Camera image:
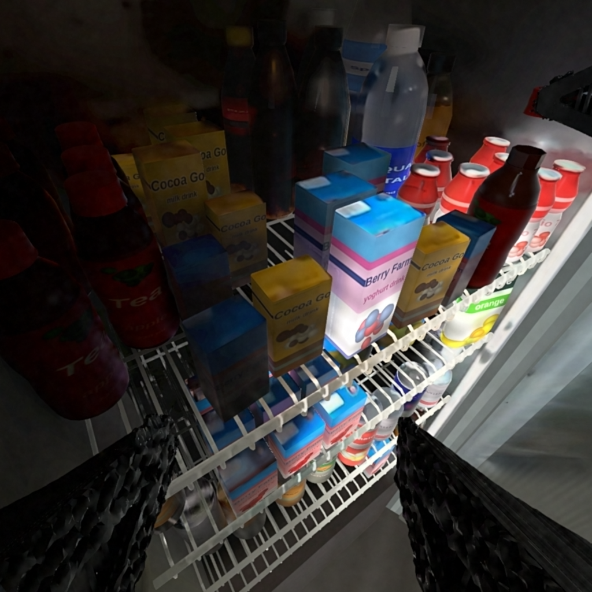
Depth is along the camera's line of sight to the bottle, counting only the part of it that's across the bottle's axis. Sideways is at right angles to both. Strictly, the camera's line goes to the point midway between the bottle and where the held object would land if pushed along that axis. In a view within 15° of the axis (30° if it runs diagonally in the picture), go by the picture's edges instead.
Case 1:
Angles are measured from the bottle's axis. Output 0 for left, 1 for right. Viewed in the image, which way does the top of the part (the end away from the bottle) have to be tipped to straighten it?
1
